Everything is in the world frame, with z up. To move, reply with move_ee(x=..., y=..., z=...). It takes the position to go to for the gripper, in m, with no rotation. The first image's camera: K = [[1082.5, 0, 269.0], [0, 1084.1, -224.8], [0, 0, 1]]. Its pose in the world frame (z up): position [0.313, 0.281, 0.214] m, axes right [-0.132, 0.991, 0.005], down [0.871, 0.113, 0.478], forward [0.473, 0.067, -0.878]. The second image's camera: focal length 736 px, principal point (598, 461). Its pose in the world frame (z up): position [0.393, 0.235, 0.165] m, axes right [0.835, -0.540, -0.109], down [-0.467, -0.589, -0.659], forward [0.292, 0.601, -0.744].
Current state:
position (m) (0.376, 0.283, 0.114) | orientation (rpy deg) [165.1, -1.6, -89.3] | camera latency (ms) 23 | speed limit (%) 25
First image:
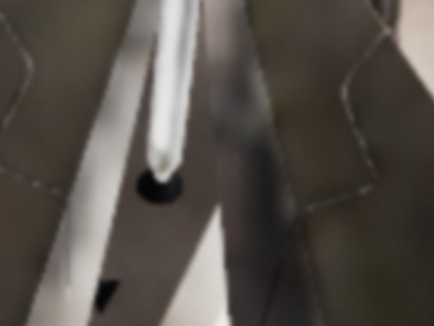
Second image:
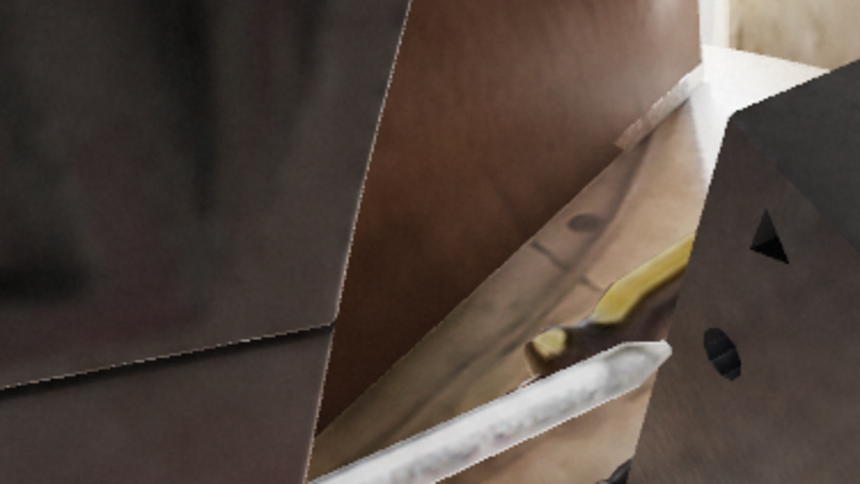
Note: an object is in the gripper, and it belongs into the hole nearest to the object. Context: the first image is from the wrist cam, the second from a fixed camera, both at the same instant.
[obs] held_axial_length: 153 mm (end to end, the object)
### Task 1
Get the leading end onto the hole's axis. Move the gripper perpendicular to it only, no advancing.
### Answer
move_ee(x=0.376, y=0.283, z=0.109)
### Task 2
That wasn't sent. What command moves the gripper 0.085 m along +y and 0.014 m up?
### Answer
move_ee(x=0.376, y=0.368, z=0.128)
